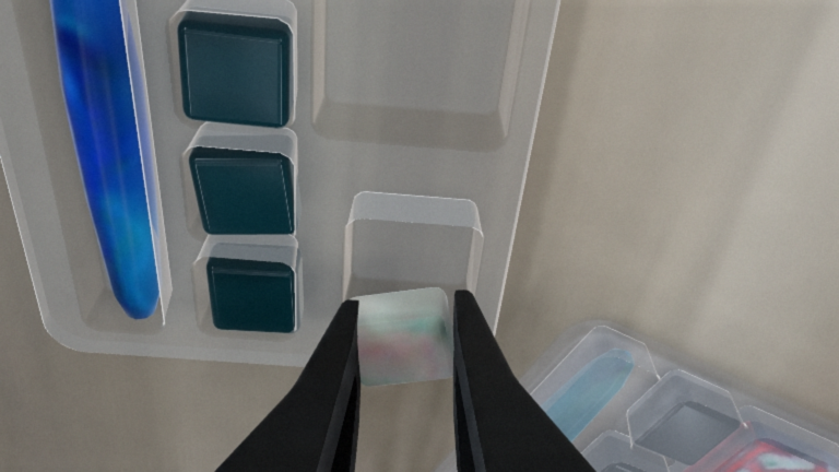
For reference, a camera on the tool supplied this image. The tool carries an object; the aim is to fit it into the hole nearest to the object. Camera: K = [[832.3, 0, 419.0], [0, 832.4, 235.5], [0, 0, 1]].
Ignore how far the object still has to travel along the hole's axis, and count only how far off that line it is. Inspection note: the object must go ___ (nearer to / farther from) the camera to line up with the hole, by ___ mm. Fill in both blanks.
Nearer to, 4 mm
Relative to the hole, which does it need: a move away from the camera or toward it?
toward
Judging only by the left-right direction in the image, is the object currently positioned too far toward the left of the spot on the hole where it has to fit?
Yes
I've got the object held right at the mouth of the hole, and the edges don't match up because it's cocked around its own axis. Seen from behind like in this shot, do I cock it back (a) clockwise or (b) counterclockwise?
a
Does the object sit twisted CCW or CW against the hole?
It sits twisted 15° CCW.
